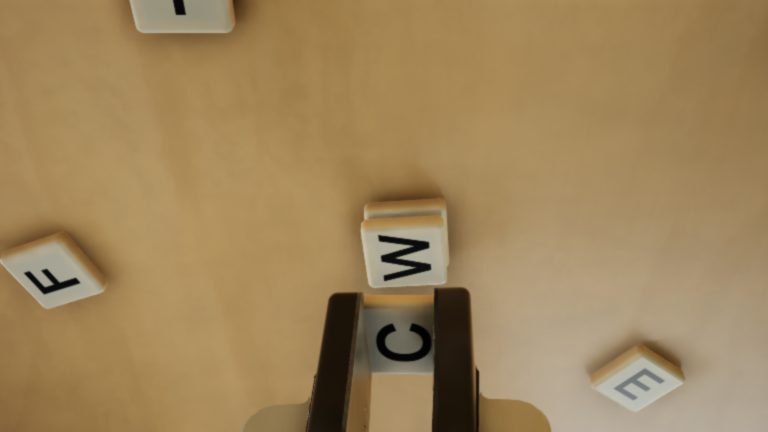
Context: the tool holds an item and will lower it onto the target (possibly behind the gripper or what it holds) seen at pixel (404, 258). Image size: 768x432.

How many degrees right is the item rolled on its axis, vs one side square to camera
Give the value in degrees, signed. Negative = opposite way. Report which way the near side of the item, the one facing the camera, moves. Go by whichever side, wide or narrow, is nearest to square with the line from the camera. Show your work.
Across its leading end, its midline runs from (360, 328) to (448, 329)
Square to the camera, that would run from (360, 325) to (448, 332)
So it's rolled about 5° left
So: -5
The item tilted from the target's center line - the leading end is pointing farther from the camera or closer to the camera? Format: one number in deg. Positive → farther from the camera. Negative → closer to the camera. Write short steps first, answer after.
Leading end at (404, 329)
10 mm back along its center line: (402, 359)
If it were straight, that would be at (404, 365)
The difference has a component of 5.9 px closer to the camera
At about 3.22 px/mm, that's 5.9 / 3.22 = 1.8 mm
Its tail end leans asin(1.8 / 10) = 10° that way, so its leading end points farther from the camera
So: +10
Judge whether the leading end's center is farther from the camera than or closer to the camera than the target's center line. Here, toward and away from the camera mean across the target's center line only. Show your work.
Leading end at (404, 329), target at (404, 258)
Gap along the axis ≈ 17.5 mm
Pushed straight on, it lands at (404, 273)
Its miss has a component of 14.6 px farther from the camera
Scale that way ≈ 3.19 px/mm
Offset = 14.6 / 3.19 = 4.6 mm
So: farther
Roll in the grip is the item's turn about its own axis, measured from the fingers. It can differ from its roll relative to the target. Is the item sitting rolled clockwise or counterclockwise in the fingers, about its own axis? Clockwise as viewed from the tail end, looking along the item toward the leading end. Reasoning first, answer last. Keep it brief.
Across its leading end, its midline runs from (360, 328) to (448, 329)
Square in the fingers, that would run from (360, 330) to (448, 328)
So it's rolled about 2° clockwise
So: clockwise
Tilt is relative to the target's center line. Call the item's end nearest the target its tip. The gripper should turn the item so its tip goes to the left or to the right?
So the tip goes to the left.
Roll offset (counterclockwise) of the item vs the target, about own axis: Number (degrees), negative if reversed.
-2
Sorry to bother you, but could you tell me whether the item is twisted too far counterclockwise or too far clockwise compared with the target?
Clockwise
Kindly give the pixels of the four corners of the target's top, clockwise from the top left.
(359, 229), (444, 224), (447, 286), (368, 289)
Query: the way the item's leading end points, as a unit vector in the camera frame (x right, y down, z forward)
[0.07, -0.47, 0.88]
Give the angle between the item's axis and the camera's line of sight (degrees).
37 deg
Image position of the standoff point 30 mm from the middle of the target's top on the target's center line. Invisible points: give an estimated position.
(403, 360)
